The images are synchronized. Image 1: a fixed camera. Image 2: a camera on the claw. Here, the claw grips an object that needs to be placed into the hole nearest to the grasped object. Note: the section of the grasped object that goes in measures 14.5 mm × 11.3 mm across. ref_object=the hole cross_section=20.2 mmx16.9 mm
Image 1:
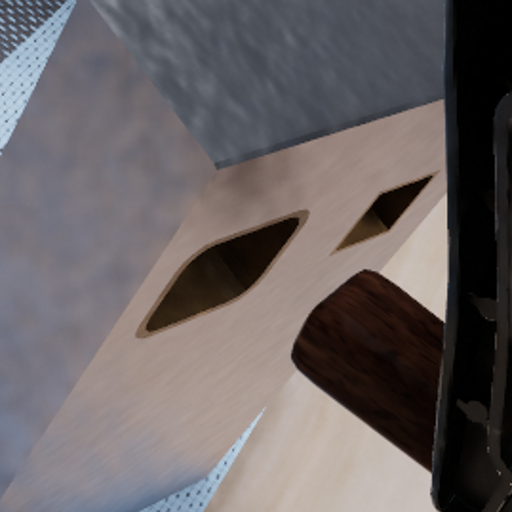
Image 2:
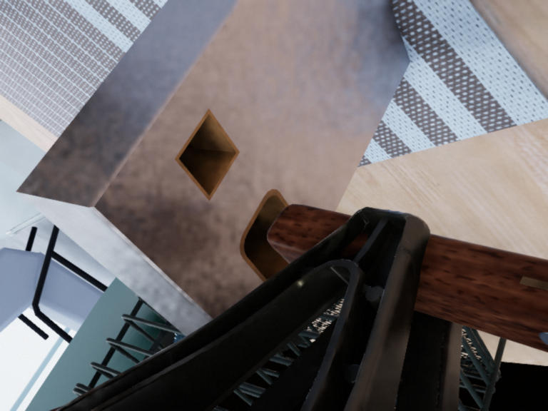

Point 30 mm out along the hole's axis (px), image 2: (386, 264)
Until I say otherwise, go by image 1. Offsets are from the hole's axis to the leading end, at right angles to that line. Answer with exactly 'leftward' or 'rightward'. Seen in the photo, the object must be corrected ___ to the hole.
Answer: leftward
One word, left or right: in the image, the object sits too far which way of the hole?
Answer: right
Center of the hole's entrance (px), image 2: (275, 241)
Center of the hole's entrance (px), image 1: (223, 274)
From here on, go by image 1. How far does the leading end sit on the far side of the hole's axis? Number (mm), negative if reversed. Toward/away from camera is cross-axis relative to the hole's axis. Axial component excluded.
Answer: 4
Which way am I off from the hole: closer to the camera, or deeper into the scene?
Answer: Deeper into the scene.
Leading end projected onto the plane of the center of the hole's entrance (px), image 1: (275, 246)
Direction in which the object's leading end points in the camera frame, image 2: [-0.61, -0.13, 0.78]
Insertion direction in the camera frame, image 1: [-0.59, -0.80, 0.14]
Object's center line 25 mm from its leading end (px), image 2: (374, 259)
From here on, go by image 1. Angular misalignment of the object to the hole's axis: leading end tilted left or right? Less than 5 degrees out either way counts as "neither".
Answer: Left
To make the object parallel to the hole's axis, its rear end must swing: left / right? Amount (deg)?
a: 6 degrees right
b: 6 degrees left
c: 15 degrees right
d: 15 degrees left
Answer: d
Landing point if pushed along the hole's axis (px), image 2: (255, 229)
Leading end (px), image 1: (323, 310)
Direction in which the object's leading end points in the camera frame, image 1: [-0.77, -0.62, 0.13]
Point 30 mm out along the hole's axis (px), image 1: (369, 469)
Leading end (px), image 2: (291, 236)
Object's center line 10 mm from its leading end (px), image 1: (387, 359)
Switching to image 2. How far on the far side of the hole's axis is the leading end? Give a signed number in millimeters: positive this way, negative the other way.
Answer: -8
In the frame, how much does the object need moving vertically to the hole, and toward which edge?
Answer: 2 mm, toward the bottom edge
